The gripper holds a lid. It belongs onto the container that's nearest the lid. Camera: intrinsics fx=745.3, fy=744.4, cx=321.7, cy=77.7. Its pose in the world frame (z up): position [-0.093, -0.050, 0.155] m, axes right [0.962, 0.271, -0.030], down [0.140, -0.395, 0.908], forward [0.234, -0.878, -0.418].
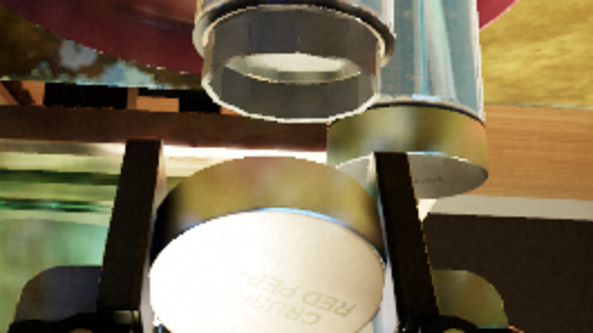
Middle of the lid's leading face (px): [268, 237]
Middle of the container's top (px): [292, 90]
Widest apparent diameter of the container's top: 179 px
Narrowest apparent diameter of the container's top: 73 px
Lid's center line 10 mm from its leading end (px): [268, 280]
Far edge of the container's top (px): [289, 122]
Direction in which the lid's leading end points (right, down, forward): [-0.06, -0.61, 0.79]
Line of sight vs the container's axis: 66°
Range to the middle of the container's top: 15.6 cm
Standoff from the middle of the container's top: 3.14 cm
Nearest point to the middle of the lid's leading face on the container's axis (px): [284, 239]
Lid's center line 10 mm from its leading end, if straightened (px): [265, 291]
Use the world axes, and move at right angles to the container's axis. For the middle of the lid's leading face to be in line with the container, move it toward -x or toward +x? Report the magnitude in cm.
+x, 0.34 cm
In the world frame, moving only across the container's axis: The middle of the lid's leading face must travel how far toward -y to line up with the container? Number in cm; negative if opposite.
0.10
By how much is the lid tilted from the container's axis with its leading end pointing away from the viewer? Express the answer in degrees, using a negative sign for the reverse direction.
28
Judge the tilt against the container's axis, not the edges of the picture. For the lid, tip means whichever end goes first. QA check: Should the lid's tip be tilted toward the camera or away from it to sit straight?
The tip should be tilted 28° toward the camera.
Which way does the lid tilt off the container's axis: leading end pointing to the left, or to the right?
Left
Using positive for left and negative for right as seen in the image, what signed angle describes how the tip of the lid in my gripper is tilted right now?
3°
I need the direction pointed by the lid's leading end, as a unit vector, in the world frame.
[0.04, -0.47, -0.88]
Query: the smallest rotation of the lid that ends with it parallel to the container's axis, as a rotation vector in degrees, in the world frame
[28, 3, 0]
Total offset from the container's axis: 0.35 cm
